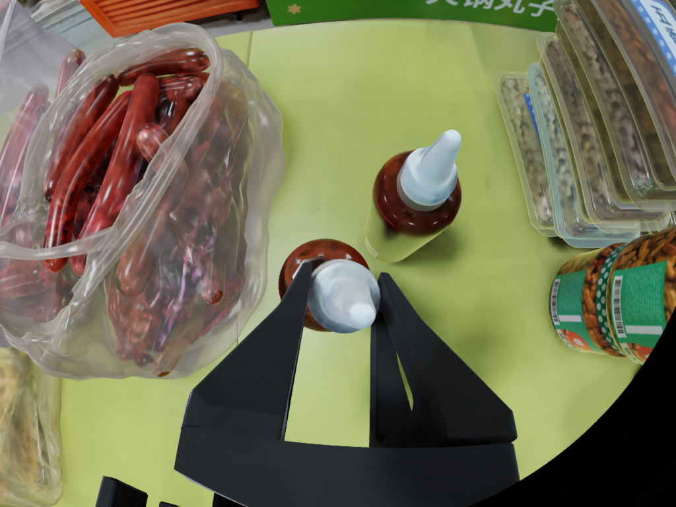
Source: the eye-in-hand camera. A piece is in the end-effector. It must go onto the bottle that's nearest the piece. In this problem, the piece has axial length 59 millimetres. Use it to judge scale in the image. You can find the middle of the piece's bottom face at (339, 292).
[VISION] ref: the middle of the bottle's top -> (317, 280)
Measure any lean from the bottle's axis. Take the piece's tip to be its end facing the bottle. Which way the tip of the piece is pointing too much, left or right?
It points too much to the left.
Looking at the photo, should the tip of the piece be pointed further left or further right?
It should be pointed further right.
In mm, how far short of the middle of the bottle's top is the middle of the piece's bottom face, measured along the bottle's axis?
Hard to tell when looking along the axis: probably 0 to 17 mm. A look from the side would help.
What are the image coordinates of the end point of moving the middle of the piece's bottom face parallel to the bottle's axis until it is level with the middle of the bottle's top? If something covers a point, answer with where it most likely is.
(340, 292)
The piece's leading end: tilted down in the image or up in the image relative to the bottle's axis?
Up
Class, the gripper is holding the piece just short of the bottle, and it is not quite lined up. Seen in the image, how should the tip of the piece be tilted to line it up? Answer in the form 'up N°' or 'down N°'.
down 8.7°
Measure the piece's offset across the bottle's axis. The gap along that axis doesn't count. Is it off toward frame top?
No
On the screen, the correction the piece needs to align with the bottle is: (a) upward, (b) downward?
(a) upward
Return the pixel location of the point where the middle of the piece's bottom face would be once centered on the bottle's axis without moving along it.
(315, 279)
